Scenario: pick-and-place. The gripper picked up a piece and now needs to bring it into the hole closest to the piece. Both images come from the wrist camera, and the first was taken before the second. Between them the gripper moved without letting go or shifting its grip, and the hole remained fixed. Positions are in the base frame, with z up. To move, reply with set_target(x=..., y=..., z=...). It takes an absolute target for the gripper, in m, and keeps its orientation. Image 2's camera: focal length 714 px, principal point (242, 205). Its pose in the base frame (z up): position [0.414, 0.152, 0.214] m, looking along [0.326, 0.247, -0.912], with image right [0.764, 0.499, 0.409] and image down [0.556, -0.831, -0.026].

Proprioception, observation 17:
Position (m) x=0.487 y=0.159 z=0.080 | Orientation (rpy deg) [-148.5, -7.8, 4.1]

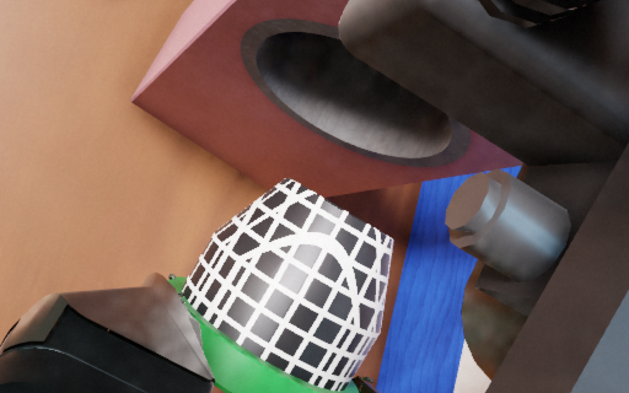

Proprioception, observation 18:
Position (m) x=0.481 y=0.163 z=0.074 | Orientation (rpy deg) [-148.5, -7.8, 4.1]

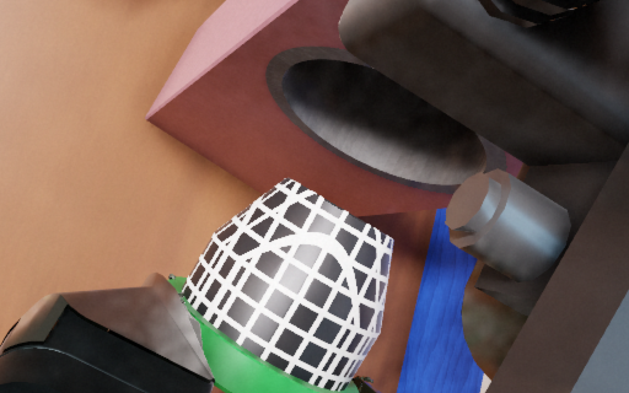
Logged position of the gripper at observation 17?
x=0.487 y=0.159 z=0.080
